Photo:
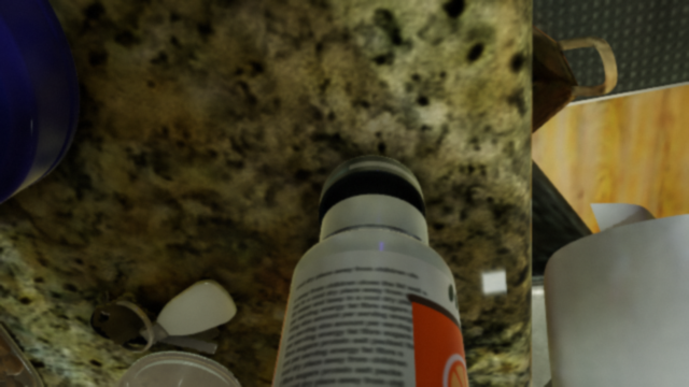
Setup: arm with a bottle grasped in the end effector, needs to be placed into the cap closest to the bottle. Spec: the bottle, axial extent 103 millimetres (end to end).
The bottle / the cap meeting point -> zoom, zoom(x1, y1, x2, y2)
zoom(120, 27, 480, 387)
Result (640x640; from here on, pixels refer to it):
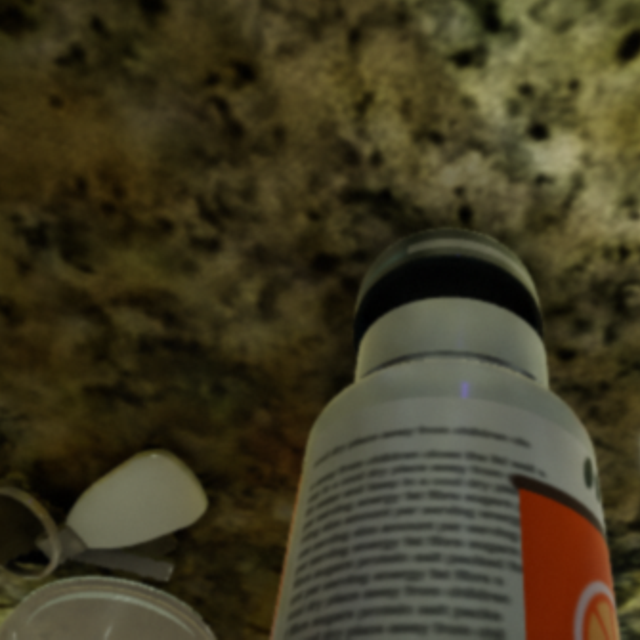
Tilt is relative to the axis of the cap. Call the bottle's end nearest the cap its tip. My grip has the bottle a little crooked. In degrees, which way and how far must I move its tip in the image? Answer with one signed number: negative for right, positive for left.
2.5°
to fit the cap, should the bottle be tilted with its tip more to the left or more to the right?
left
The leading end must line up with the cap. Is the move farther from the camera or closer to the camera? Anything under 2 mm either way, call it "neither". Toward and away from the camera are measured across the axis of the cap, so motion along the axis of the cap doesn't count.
neither
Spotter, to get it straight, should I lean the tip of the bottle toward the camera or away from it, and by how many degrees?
Away from the camera, 15.6°
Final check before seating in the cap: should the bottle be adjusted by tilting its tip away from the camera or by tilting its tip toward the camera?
It should be adjusted by tilting its tip 15.6° away from the camera.
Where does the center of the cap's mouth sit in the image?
(447, 340)
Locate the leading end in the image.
(451, 362)
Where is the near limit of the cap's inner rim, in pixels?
(445, 260)
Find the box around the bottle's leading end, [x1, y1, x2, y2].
[358, 297, 545, 417]
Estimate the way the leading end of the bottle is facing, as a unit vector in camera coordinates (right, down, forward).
[0.07, -0.71, 0.70]
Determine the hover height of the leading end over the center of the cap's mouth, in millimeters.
8.2 mm
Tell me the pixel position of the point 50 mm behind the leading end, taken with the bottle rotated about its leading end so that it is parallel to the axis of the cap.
(458, 568)
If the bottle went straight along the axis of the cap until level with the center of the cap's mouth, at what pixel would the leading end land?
(450, 339)
